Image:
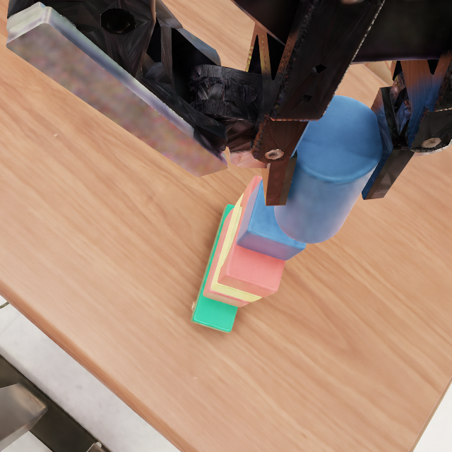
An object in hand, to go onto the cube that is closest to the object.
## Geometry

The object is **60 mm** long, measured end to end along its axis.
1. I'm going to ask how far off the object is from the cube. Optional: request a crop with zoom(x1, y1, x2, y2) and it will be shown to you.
zoom(160, 60, 410, 310)
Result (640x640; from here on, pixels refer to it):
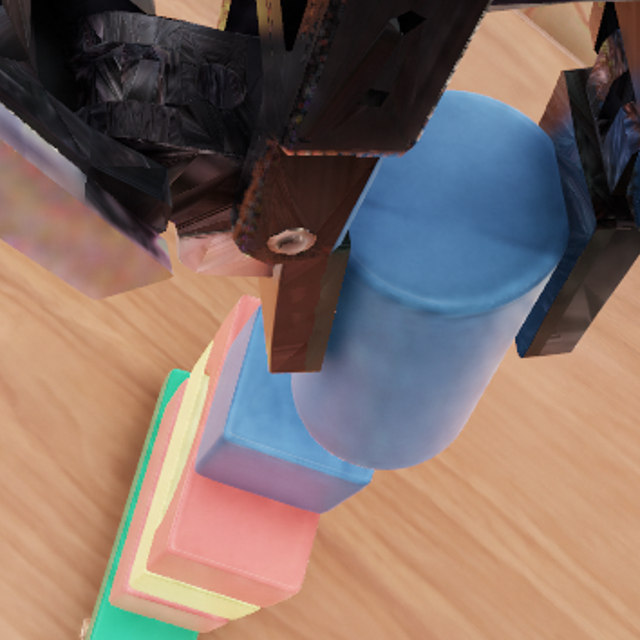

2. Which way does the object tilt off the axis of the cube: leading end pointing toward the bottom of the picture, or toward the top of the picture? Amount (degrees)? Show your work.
Leading end at (381, 384)
50 mm back along its center line: (435, 240)
If it were straight, that would be at (519, 269)
The difference has a component of 27.2 px toward the top of the picture
At about 7.42 px/mm, that's 27.2 / 7.42 = 3.7 mm
Its tail end leans asin(3.7 / 50) = 4° that way, so its leading end points toward the bottom of the picture
=> down, 4°

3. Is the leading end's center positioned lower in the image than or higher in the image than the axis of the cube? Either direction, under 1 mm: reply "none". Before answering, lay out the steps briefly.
Leading end at (381, 384), cube at (317, 390)
Gap along the axis ≈ 27.2 mm
Pushed straight on, it lands at (331, 426)
Its miss has a component of 36.0 px toward the bottom of the picture
Scale that way ≈ 5.14 px/mm
Offset = 36.0 / 5.14 = 7.0 mm
=> lower

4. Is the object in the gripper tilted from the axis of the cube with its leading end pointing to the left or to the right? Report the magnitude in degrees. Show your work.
Leading end at (381, 384)
50 mm back along its center line: (435, 240)
If it were straight, that would be at (519, 269)
The difference has a component of 78.8 px to the left
At about 7.52 px/mm, that's 78.8 / 7.52 = 10.5 mm
Its tail end leans asin(10.5 / 50) = 12° that way, so its leading end points to the right
=> right, 12°
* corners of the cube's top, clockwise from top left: (262, 295), (408, 345), (374, 487), (222, 437)
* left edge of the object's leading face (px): (290, 387)
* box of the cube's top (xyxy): [222, 295, 408, 487]
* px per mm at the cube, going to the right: 5.1
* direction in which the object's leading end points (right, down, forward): [0.03, 0.33, 0.94]
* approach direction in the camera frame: [-0.18, 0.26, 0.95]
